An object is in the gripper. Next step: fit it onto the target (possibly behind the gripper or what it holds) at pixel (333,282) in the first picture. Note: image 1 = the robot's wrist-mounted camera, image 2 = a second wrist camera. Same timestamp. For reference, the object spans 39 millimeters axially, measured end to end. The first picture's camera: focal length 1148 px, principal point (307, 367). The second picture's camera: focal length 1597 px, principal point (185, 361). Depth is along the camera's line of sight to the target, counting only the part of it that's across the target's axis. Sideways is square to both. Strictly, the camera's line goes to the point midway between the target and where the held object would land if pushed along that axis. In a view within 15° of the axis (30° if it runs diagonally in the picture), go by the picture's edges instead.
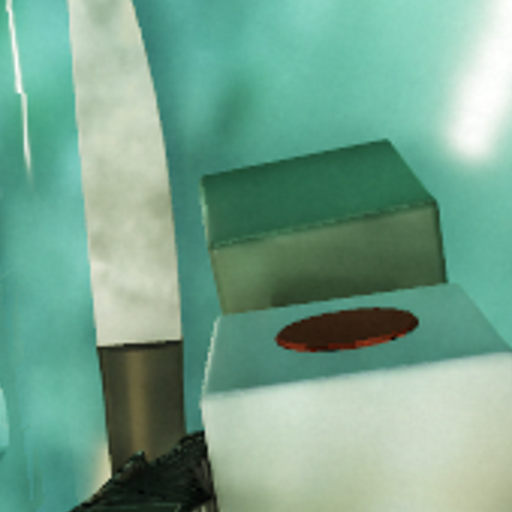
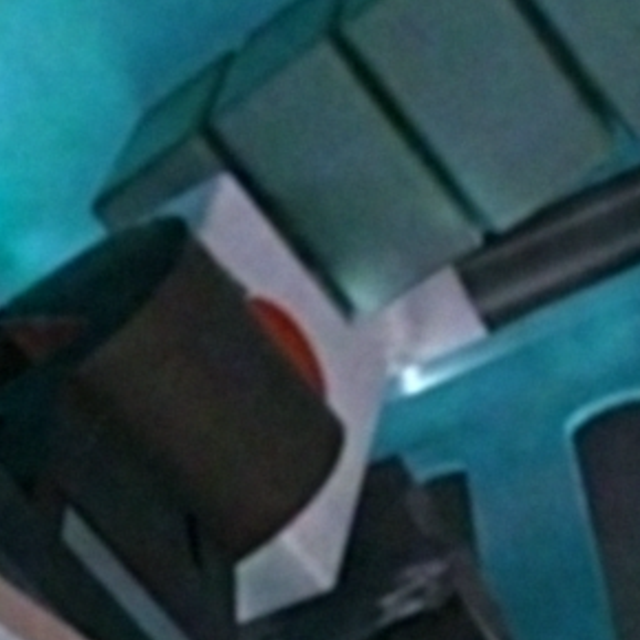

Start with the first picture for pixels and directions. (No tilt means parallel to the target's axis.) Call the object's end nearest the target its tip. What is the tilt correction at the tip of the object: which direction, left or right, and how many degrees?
Left, 2°
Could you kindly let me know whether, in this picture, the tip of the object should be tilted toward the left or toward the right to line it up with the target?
The tip should be tilted toward the left.
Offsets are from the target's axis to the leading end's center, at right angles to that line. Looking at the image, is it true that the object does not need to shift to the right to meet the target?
No
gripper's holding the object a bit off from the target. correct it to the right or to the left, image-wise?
to the right
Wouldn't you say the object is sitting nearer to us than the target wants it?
No
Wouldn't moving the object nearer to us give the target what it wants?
Yes
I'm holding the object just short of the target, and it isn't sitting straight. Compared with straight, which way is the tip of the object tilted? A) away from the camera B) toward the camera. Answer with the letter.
A
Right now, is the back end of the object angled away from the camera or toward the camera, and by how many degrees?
Toward the camera, 11 degrees
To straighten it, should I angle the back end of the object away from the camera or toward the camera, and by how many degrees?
Away from the camera, 11 degrees
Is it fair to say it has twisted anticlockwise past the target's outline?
No
